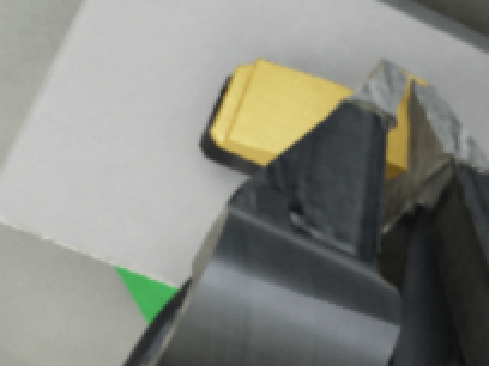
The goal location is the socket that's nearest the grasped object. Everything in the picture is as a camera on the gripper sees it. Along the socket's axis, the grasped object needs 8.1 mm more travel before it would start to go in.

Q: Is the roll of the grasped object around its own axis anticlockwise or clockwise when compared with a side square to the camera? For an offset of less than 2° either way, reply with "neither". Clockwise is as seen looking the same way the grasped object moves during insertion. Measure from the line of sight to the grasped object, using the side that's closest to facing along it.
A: Anticlockwise

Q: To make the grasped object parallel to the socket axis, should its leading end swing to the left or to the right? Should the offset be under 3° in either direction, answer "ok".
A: Right

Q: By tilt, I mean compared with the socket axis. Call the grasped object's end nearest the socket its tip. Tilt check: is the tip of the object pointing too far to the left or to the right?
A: left

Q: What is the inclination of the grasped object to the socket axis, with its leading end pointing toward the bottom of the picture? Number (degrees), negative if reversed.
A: 10

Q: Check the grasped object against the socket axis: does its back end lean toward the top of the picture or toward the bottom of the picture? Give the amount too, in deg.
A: 10° up

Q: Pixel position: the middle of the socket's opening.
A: (291, 143)

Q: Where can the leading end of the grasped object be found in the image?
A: (301, 136)

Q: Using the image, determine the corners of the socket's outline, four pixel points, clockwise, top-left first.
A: (230, 67), (381, 133), (351, 218), (194, 153)

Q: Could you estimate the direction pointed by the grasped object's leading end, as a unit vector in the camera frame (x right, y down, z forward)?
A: [-0.39, 0.35, 0.85]

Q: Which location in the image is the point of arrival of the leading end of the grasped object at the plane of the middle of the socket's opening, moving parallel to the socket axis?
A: (291, 142)
